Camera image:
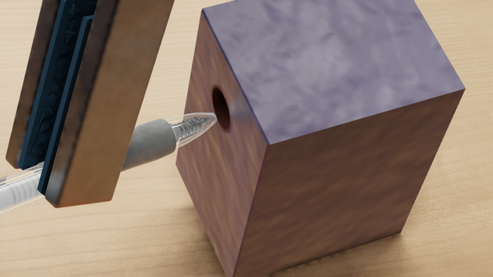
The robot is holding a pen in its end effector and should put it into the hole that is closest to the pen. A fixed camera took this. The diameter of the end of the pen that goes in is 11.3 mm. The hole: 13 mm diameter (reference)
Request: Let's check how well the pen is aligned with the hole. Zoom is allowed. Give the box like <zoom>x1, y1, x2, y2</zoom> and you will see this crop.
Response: <zoom>60, 30, 230, 200</zoom>
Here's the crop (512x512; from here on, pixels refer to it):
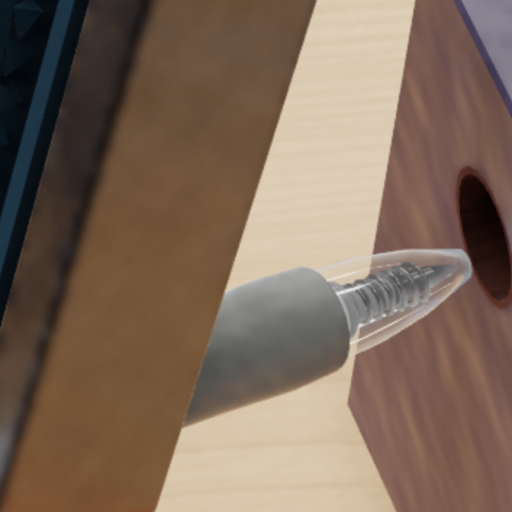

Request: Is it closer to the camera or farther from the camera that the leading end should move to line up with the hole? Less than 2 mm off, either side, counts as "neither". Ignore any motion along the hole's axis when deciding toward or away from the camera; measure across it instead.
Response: closer

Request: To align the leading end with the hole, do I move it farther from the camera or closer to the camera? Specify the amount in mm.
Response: closer, 3.7 mm

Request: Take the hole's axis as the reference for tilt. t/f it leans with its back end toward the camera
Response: true

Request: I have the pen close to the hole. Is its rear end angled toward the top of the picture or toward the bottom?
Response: Bottom

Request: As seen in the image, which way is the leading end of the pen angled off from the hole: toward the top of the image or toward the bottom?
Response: top

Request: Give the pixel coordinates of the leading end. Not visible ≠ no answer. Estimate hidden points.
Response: (462, 264)

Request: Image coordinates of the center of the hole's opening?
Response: (484, 237)

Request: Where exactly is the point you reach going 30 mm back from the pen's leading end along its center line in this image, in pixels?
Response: (212, 358)

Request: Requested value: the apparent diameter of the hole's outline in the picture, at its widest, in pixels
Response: 131 px

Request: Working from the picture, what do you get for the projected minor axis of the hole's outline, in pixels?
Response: 40 px

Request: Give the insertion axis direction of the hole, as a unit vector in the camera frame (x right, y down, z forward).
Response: [0.91, -0.26, 0.32]

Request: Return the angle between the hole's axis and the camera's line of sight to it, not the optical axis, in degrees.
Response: 72.3 degrees

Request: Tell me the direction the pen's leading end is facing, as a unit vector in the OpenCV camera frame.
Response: [0.78, -0.31, 0.55]

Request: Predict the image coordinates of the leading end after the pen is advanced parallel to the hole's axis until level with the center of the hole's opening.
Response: (478, 259)

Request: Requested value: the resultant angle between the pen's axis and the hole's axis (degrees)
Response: 15.6 degrees
